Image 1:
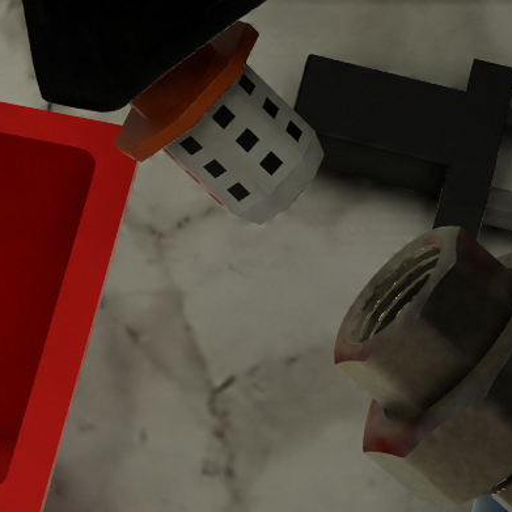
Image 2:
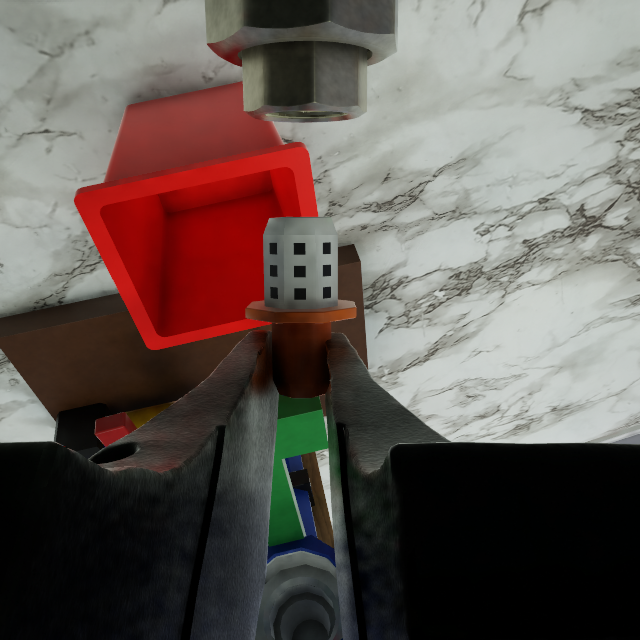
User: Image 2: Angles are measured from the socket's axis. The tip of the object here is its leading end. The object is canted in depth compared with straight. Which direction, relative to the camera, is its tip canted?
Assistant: Away from the camera
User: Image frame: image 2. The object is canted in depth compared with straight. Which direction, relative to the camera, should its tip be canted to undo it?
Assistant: Toward the camera
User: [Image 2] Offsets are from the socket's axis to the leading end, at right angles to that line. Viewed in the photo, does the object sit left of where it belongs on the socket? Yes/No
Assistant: Yes
